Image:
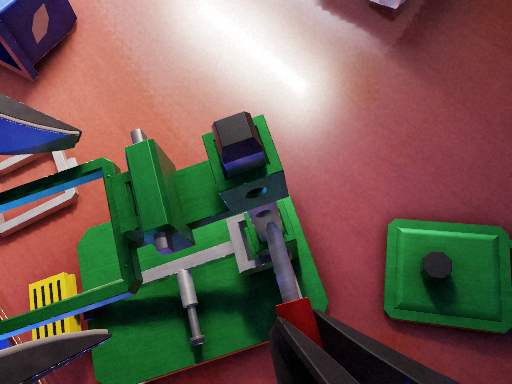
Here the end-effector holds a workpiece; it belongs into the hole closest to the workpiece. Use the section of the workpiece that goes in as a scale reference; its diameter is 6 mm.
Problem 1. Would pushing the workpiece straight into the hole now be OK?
No. Tilt the workpiece's tail end 3° to the right and 4° toward the viewer, pivoting on its leading end. Move the workpiece 1.7 mm to the left and 1.3 mm toward the viewer. Then slide it straight in.
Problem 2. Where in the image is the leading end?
x=270, y=222
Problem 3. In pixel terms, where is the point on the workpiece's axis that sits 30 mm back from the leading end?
x=292, y=304
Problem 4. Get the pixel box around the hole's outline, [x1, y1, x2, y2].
[246, 188, 264, 196]
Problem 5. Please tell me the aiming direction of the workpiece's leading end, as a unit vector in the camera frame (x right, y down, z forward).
[-0.24, -0.92, 0.30]
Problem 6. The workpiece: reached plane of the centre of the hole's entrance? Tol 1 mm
no
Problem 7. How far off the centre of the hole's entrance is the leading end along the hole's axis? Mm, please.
12.3 mm
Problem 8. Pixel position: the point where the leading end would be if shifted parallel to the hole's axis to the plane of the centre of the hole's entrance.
x=260, y=192
